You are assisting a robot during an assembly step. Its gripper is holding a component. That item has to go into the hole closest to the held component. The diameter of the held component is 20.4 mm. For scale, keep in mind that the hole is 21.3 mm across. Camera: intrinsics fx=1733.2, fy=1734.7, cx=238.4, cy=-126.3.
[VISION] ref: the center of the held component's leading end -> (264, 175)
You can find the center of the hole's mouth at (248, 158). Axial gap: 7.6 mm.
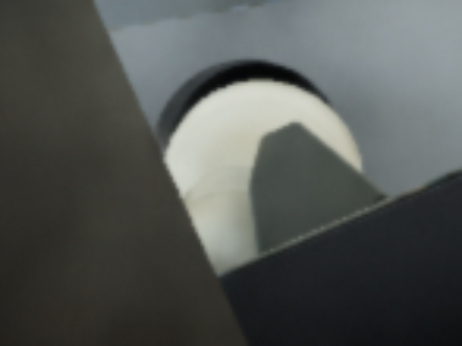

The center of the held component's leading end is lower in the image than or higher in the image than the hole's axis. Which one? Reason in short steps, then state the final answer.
Leading end at (264, 175), hole at (248, 158)
Gap along the axis ≈ 7.6 mm
Pushed straight in, it lands at (268, 172)
Its miss has a component of 14.6 px toward the bottom of the picture
Scale that way ≈ 9.38 px/mm
Offset = 14.6 / 9.38 = 1.6 mm
Final answer: lower
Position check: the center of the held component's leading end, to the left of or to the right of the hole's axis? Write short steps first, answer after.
Leading end at (264, 175), hole at (248, 158)
Gap along the axis ≈ 7.6 mm
Pushed straight in, it lands at (268, 172)
Its miss has a component of 19.9 px to the right
Scale that way ≈ 9.23 px/mm
Offset = 19.9 / 9.23 = 2.2 mm
Final answer: right
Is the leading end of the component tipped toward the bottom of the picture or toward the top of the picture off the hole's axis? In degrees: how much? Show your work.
Leading end at (264, 175)
30 mm back along its center line: (226, 266)
If it were straight, that would be at (246, 190)
The difference has a component of 76.3 px toward the bottom of the picture
At about 11.76 px/mm, that's 76.3 / 11.76 = 6.5 mm
Its back end leans asin(6.5 / 30) = 13° that way, so its leading end points toward the top of the picture
Final answer: up, 13°
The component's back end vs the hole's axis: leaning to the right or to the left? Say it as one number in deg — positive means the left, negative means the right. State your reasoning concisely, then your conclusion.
Leading end at (264, 175)
30 mm back along its center line: (226, 266)
If it were straight, that would be at (246, 190)
The difference has a component of 20.8 px to the left
At about 11.52 px/mm, that's 20.8 / 11.52 = 1.8 mm
Its back end leans asin(1.8 / 30) = 3° that way, so its leading end points to the right
Final answer: 3
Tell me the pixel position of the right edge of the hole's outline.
(346, 158)
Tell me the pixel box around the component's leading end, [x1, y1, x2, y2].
[167, 78, 362, 272]
